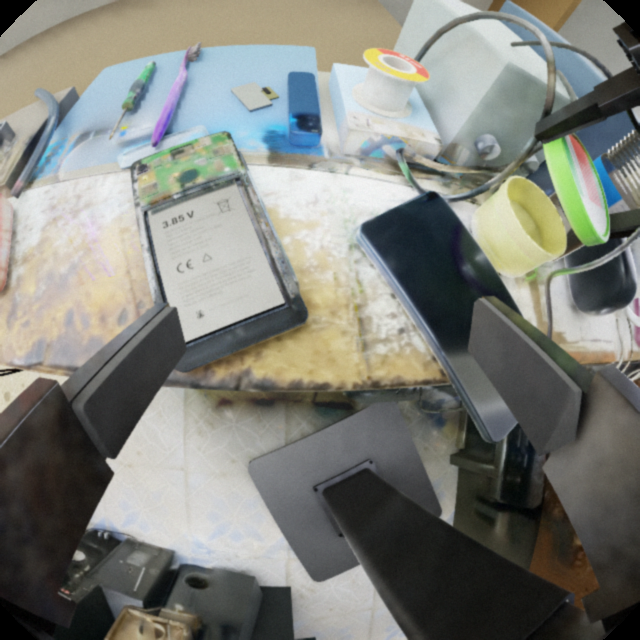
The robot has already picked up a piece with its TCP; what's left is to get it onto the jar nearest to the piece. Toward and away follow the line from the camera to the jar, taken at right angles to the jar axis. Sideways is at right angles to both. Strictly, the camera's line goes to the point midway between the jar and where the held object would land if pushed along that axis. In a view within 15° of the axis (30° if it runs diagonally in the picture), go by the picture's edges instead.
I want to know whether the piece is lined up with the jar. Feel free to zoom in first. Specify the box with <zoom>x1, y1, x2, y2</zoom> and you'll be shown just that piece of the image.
<zoom>440, 110, 640, 310</zoom>
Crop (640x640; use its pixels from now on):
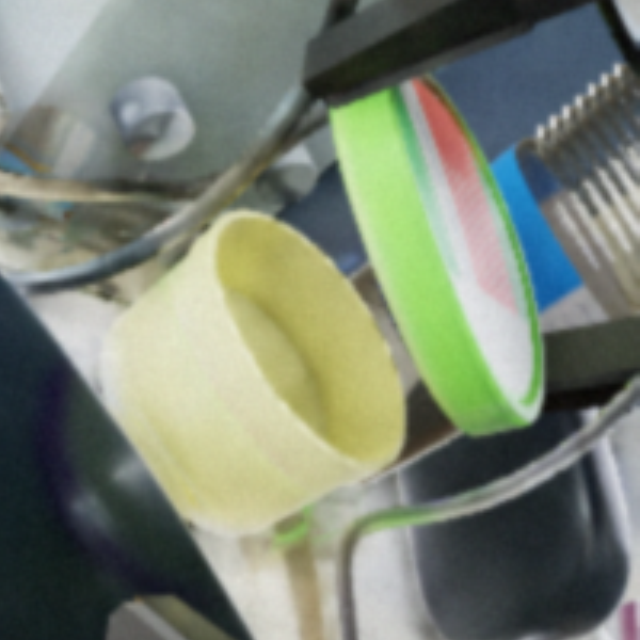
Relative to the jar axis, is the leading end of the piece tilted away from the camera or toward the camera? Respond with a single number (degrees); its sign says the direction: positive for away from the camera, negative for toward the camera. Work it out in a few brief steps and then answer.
If it were straight, the piece would be seen about 71° from end-on
It's seen about 73° from end-on
Its rear end leans 73 - 71 = 2° away from the camera, so its leading end points toward the camera
So: -2
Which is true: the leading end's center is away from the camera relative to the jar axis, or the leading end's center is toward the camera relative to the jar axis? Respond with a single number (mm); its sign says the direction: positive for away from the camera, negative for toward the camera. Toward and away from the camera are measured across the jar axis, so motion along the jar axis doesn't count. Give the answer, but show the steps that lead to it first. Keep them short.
Leading end at (427, 246), jar at (317, 332)
Gap along the axis ≈ 39.7 mm
Pushed straight on, it lands at (296, 344)
Its miss has a component of 24.2 px toward the camera
Scale that way ≈ 2.03 px/mm
Offset = 24.2 / 2.03 = 11.9 mm
So: -11.9
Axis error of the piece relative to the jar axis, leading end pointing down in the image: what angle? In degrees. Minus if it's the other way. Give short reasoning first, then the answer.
Leading end at (427, 246)
10 mm back along its center line: (470, 233)
If it were straight, that would be at (463, 219)
The difference has a component of 15.5 px down in the image
At about 5.67 px/mm, that's 15.5 / 5.67 = 2.7 mm
Its rear end leans asin(2.7 / 10) = 16° that way, so its leading end points up in the image
So: -16
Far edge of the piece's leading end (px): (461, 219)
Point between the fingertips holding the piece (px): (427, 237)
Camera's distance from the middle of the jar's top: 22.8 cm
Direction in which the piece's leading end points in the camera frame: [-0.32, 0.01, 0.95]
